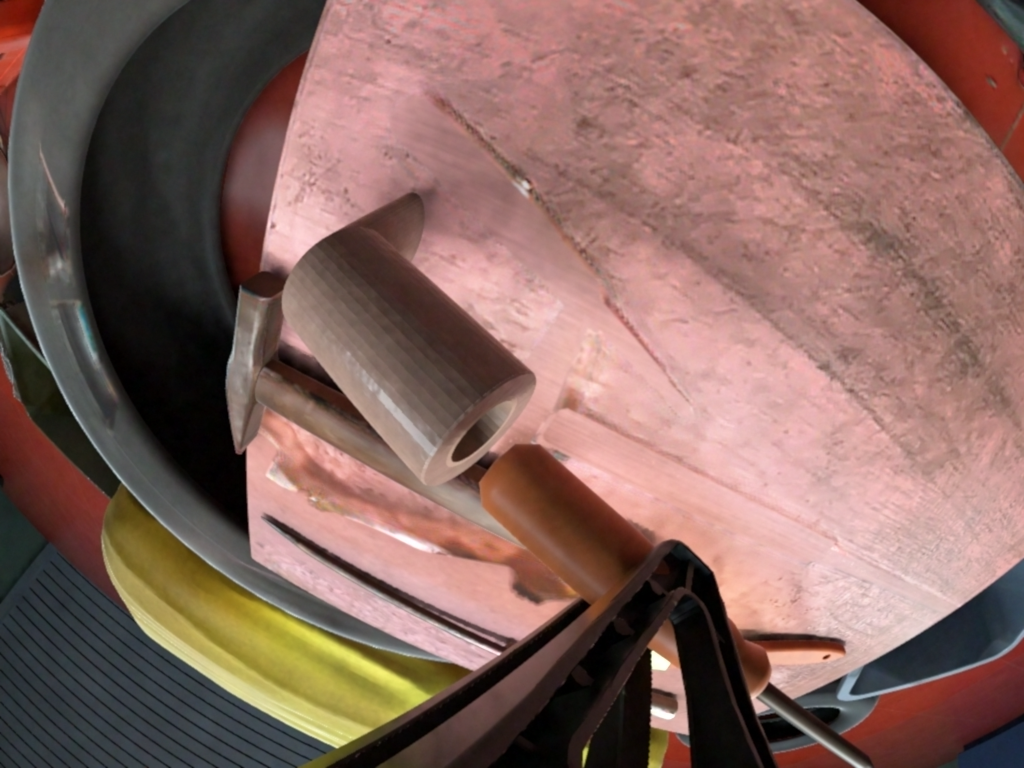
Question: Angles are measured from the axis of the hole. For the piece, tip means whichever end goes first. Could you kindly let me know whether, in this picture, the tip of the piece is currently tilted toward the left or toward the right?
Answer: The tip is tilted toward the left.
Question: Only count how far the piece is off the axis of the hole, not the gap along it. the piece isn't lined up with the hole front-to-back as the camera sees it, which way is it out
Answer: forward, toward the camera
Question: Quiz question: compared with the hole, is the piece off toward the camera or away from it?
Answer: Toward it
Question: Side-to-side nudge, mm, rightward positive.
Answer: 2.4 mm
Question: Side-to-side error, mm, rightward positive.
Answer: -2.4 mm
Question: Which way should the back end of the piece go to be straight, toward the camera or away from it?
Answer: Toward the camera, by 13°.
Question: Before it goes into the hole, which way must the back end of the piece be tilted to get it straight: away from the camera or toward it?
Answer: The back end must be tilted 13° toward the camera.
